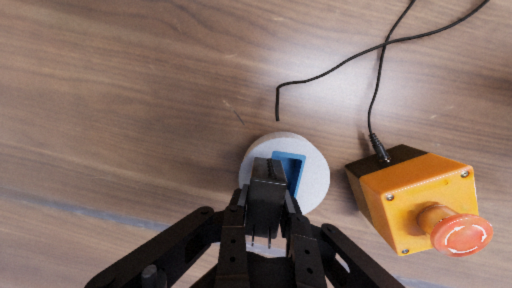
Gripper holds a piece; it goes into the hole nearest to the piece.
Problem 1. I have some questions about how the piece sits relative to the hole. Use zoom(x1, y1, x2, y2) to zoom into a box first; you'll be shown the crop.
zoom(190, 120, 320, 250)
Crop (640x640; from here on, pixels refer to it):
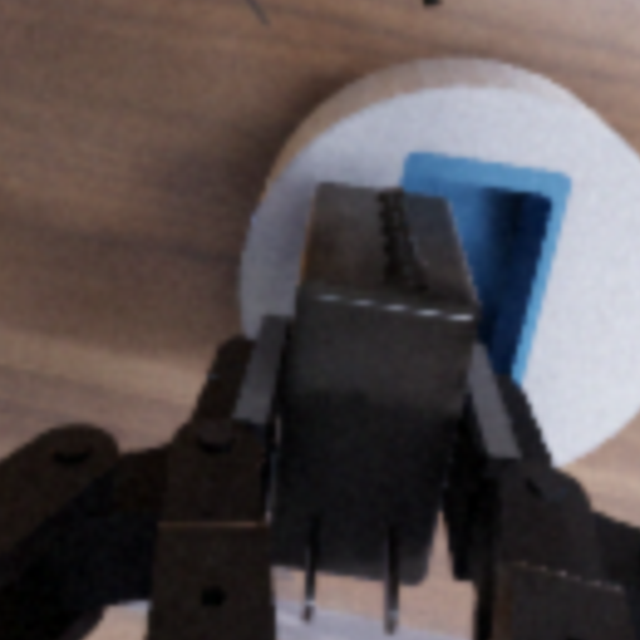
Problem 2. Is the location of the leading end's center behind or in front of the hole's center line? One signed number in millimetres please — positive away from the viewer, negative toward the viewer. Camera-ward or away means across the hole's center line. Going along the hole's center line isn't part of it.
-4.8
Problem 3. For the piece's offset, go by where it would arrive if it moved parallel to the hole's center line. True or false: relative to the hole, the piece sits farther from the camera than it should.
False
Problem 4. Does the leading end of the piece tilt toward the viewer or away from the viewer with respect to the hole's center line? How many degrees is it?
Toward, 1 degree
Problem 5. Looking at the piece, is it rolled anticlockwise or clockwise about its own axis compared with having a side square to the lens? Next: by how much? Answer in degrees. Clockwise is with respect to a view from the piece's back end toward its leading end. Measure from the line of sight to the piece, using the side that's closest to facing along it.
Clockwise, 8 degrees
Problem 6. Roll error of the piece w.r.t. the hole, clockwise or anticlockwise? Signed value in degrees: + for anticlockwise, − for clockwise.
1
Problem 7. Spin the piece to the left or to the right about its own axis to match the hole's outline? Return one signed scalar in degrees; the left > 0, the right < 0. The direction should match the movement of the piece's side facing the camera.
-1
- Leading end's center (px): [365, 302]
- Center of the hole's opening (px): [459, 304]
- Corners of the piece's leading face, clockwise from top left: [316, 177], [450, 194], [410, 417], [288, 400]
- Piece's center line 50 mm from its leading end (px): [365, 469]
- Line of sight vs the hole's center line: 31 degrees
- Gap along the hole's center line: 4.5 mm
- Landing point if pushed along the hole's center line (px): [365, 292]
